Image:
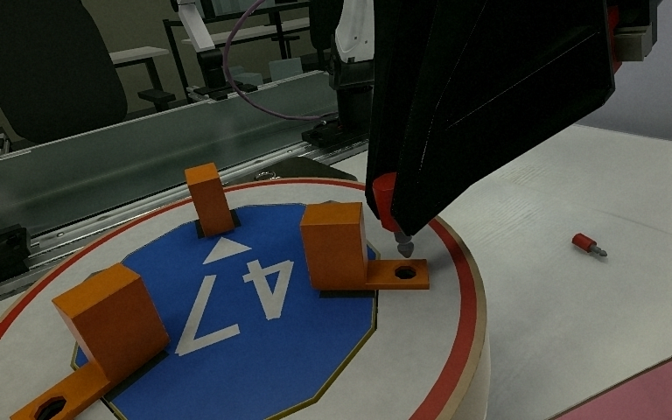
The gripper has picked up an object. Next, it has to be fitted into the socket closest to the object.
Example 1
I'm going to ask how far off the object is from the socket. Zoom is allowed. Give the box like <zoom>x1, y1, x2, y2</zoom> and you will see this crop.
<zoom>360, 210, 460, 310</zoom>
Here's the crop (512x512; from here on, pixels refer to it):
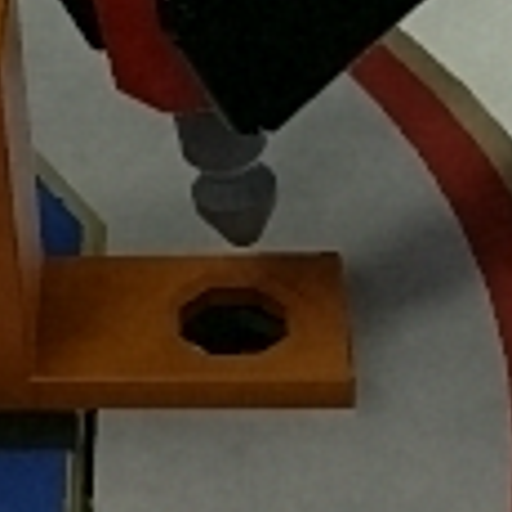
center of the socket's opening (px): (233, 311)
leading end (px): (245, 238)
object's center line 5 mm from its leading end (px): (232, 182)
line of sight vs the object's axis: 53 deg
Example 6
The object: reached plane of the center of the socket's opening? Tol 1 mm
no
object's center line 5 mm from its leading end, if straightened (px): (243, 181)
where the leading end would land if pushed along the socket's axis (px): (247, 288)
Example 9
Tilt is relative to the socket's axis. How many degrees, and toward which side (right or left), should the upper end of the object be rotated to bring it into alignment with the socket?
8° to the right
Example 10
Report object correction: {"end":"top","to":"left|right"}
{"end":"top","to":"right"}
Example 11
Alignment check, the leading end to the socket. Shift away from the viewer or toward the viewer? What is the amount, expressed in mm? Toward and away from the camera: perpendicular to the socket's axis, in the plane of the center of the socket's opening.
toward, 2.6 mm
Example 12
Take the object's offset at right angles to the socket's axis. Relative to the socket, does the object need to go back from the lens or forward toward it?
Forward toward the lens, 2.6 mm.
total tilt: 8 deg
